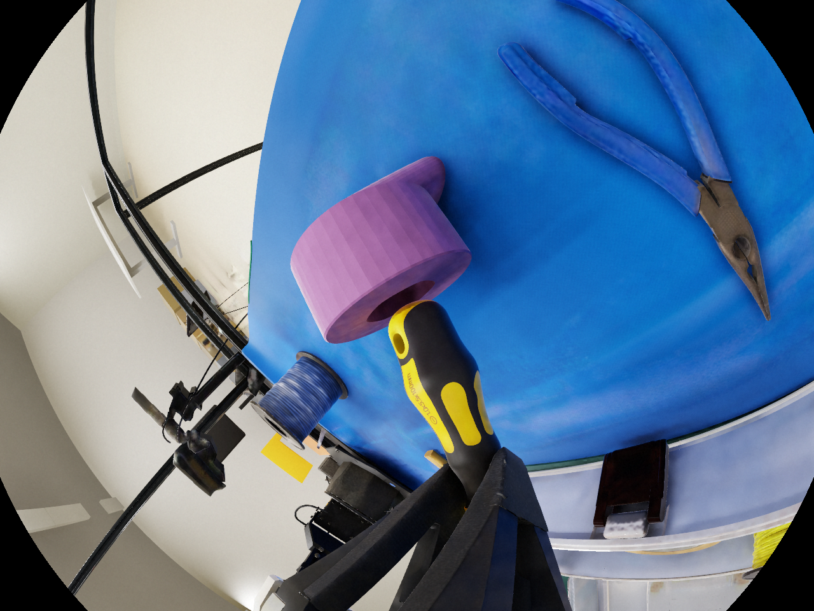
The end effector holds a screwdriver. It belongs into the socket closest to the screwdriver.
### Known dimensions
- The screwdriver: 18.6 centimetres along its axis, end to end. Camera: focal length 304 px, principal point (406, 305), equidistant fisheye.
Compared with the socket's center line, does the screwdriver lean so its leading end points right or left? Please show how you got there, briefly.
Leading end at (410, 305)
50 mm back along its center line: (461, 424)
If it were straight, that would be at (475, 414)
The difference has a component of 16.4 px left
At about 2.65 px/mm, that's 16.4 / 2.65 = 6.2 mm
Its tail end leans asin(6.2 / 50) = 7° that way, so its leading end points right
So: Right
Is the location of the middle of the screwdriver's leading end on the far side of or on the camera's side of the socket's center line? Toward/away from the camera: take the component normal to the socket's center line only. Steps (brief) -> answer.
Leading end at (410, 305), socket at (401, 302)
Gap along the axis ≈ 2.5 mm
Pushed straight in, it lands at (407, 300)
Its miss has a component of 1.9 px away from the camera
Scale that way ≈ 0.56 px/mm
Offset = 1.9 / 0.56 = 3.4 mm
So: Far side
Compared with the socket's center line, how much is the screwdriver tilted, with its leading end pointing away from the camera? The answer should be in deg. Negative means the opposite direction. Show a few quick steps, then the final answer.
If it were straight, the screwdriver would be seen about 79° from end-on
It's seen about 71° from end-on
Its tail end leans 79 - 71 = 8° towards the camera, so its leading end points away from the camera
So: +8
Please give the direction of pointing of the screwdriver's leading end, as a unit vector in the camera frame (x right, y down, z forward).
[-0.37, -0.87, 0.33]
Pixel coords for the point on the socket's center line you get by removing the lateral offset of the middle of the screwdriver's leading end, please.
(404, 307)
